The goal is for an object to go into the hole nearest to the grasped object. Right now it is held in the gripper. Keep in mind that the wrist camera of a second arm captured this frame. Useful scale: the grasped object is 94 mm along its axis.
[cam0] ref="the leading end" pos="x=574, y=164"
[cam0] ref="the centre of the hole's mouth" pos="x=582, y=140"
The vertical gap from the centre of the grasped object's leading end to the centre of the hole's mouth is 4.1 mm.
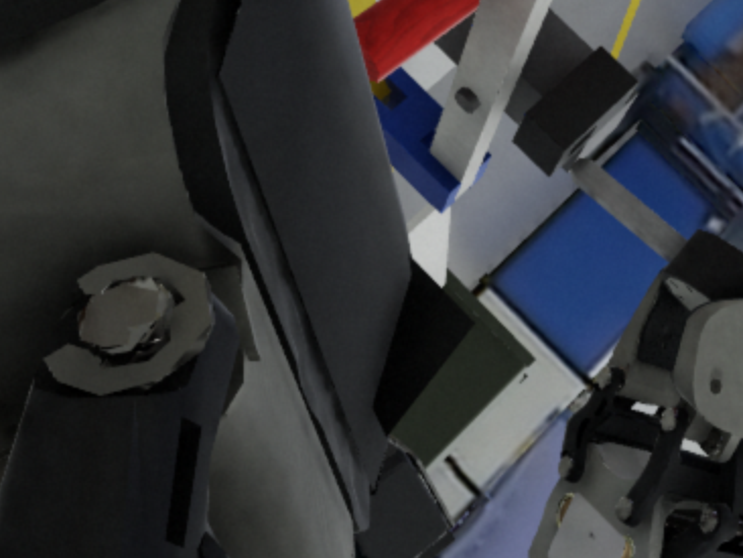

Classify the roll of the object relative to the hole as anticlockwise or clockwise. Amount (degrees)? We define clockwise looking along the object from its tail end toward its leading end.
Unclear from this view: somewhere between 2.0° anticlockwise and 40.0° anticlockwise. A closer look or another angle would help.
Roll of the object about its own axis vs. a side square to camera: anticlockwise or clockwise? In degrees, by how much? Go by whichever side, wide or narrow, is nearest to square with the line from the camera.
Unclear from this view: probably between 24.0° clockwise and 14.0° anticlockwise. A closer look or another angle would help.
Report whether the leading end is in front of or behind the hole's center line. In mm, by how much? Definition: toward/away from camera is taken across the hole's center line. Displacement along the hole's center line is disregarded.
Hard to tell from this view: somewhere between 9.0 mm in front and 20.0 mm behind. A closer look or another angle would help.
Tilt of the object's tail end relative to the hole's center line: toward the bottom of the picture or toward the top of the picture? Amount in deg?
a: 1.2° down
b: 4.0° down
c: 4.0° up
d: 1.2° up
c
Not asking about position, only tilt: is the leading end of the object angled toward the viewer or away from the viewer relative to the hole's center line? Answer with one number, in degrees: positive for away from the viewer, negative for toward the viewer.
-0.8
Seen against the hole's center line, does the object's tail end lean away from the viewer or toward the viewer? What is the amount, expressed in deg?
away, 0.8°
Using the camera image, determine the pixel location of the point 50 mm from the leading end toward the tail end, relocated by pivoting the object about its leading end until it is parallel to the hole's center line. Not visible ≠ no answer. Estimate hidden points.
x=672, y=259
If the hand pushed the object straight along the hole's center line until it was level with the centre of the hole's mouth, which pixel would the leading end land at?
x=566, y=156
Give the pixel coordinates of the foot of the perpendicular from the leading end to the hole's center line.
x=590, y=148
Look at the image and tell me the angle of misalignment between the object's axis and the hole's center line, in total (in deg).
4.1°
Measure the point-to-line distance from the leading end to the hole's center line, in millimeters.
9.1 mm
